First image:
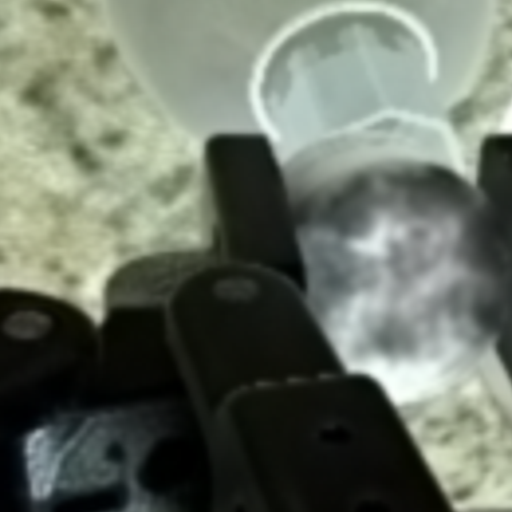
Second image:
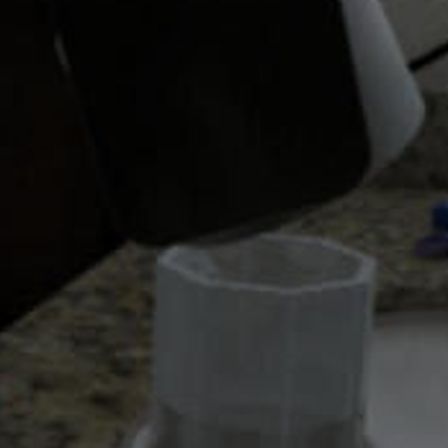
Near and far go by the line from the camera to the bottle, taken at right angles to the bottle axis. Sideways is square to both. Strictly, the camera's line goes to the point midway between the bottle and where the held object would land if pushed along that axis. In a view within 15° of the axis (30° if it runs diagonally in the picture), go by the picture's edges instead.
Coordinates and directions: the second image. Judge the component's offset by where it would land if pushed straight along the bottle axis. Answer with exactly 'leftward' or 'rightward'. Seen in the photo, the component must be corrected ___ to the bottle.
leftward

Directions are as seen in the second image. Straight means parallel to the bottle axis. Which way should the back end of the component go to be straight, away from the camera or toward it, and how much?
Away from the camera, 11 degrees.

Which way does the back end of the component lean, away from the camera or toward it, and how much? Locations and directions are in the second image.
Toward the camera, 11 degrees.

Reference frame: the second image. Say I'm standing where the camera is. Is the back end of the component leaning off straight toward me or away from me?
Toward

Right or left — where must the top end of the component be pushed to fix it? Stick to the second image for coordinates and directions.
It must be pushed to the right.

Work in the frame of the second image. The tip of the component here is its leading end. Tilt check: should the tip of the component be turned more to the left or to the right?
left

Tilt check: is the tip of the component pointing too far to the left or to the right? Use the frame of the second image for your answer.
right

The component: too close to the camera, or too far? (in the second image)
Too close

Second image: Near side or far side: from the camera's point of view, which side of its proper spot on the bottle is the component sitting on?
Near side
